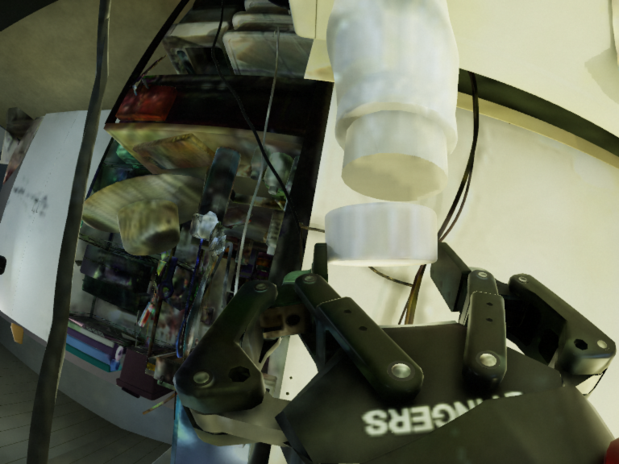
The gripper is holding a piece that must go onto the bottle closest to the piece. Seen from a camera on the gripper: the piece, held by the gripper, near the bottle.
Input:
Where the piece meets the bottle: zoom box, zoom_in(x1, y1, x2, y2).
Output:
zoom_in(290, 110, 480, 300)
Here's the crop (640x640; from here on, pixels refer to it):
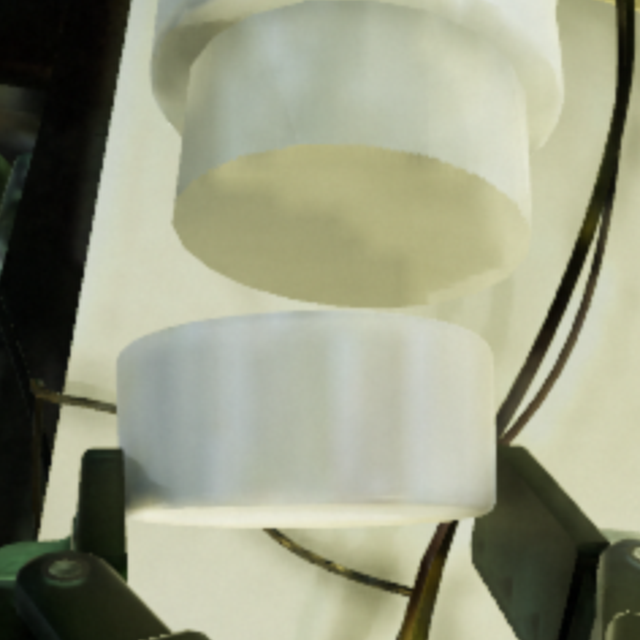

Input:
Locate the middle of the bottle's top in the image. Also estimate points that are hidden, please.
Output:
(351, 239)

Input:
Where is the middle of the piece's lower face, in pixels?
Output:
(304, 355)

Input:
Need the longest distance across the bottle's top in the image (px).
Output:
359 px

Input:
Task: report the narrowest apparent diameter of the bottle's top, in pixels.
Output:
161 px

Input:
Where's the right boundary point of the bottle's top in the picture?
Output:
(530, 254)

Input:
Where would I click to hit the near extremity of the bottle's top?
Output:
(360, 144)

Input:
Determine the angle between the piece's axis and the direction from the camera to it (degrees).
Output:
78°

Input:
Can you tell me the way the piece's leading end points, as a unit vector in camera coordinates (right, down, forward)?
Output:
[0.01, -0.99, 0.16]

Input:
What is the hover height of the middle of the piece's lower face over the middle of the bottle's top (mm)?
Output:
13.2 mm

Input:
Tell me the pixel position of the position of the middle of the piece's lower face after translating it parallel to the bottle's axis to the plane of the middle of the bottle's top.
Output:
(309, 280)

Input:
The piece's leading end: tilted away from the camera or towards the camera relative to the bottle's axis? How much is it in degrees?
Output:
Towards, 7°

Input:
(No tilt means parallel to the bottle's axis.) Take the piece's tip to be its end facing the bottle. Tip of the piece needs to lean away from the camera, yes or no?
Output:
Yes

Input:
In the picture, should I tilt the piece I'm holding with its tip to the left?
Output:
No

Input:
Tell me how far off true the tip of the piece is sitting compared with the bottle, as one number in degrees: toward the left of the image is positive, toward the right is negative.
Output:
6°

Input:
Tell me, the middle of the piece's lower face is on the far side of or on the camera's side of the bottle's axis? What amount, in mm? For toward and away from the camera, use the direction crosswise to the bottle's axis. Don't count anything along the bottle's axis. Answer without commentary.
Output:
Far side, 17.0 mm

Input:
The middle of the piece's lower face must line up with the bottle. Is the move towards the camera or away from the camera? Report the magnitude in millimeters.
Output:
Towards, 17.0 mm
